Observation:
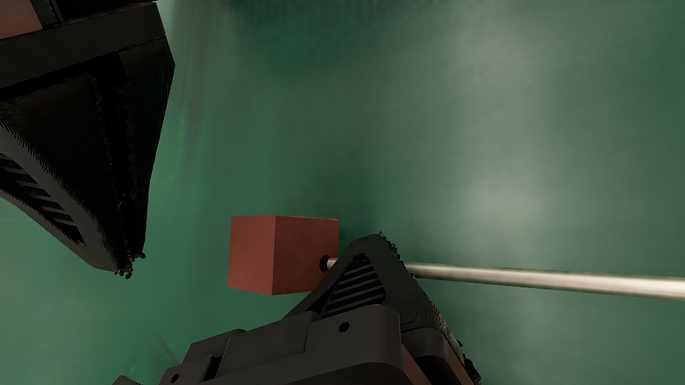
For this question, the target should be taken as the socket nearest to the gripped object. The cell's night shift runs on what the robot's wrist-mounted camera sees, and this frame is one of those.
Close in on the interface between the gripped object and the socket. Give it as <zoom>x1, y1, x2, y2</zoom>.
<zoom>280, 210, 380, 310</zoom>
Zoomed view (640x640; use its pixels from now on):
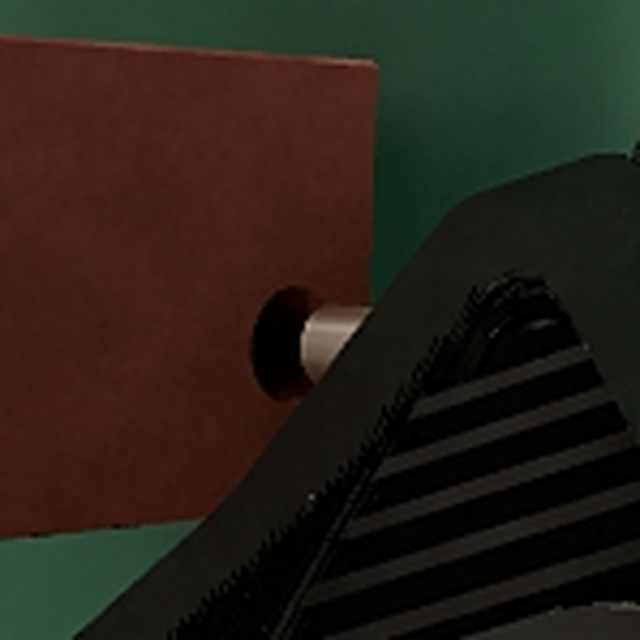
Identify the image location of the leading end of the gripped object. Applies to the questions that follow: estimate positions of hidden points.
(323, 345)
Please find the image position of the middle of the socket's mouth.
(294, 345)
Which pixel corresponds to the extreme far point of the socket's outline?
(336, 349)
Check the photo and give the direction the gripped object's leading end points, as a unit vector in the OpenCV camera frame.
[-0.73, 0.07, 0.68]
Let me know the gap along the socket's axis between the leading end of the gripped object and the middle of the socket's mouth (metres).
0.0048 m
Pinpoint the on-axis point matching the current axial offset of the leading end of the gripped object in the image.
(339, 349)
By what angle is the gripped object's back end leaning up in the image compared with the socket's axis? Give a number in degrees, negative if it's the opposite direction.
1
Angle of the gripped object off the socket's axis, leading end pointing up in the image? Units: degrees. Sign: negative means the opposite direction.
-1
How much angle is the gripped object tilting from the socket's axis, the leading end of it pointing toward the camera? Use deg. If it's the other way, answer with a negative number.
1
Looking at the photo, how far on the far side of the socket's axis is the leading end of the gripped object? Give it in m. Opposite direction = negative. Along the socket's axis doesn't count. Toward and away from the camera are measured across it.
-0.0017
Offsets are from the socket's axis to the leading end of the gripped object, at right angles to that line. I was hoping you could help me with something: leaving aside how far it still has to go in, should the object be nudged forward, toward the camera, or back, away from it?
back
